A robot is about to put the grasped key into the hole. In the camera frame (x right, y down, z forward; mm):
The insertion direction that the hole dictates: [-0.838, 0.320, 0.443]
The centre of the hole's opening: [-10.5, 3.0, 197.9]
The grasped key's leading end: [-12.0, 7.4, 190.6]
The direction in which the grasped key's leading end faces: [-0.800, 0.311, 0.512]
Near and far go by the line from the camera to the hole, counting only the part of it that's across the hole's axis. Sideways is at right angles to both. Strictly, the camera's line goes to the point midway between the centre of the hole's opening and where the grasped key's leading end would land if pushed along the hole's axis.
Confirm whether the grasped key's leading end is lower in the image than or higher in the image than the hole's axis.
lower

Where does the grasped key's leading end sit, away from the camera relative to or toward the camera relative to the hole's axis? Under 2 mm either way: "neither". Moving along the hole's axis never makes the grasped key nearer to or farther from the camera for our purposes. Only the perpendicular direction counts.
toward

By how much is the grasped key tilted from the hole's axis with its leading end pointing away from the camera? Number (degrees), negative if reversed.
5
